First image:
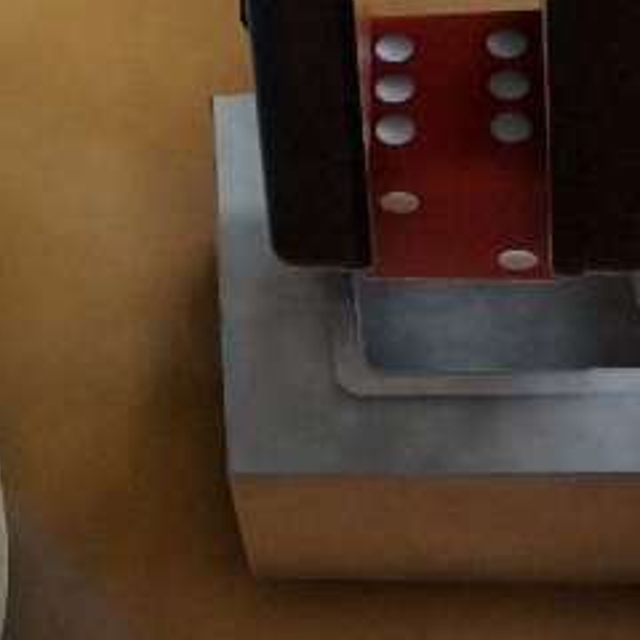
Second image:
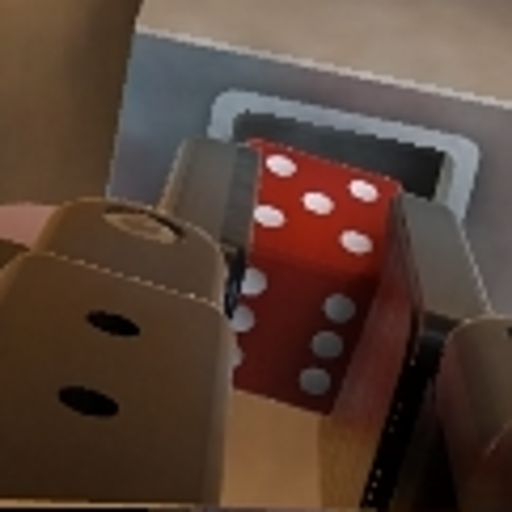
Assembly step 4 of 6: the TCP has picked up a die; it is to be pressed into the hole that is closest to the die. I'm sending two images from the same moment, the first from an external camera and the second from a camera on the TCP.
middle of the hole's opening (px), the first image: x=493, y=248
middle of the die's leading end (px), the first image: x=460, y=203
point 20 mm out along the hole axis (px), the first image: x=494, y=109
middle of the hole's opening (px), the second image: x=325, y=222
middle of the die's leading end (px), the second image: x=304, y=222
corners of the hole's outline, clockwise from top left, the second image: x=233, y=107, x=459, y=153, x=412, y=332, x=197, y=287
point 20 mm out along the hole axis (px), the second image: x=304, y=377
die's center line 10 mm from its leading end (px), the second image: x=291, y=291
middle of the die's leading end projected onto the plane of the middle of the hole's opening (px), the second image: x=308, y=199
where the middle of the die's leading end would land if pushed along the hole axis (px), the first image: x=461, y=225
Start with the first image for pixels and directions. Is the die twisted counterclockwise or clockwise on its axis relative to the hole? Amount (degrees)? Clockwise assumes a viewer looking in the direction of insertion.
4.8° clockwise
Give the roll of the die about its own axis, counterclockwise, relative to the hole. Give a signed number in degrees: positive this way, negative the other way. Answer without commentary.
-4.8
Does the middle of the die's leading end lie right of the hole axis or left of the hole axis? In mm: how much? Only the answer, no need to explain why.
2.3 mm left
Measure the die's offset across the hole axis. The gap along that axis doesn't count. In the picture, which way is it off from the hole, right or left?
left
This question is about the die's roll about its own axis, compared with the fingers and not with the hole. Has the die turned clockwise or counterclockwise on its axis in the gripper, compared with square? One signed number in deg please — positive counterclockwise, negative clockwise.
1.2
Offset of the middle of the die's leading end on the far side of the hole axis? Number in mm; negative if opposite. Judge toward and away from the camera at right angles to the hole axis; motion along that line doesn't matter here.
2.0
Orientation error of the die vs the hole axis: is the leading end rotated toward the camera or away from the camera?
toward
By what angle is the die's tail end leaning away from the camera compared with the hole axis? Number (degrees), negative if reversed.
3.1
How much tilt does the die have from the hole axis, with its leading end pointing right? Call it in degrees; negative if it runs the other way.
2.1
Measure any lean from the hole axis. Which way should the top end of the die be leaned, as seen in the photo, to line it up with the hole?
Right
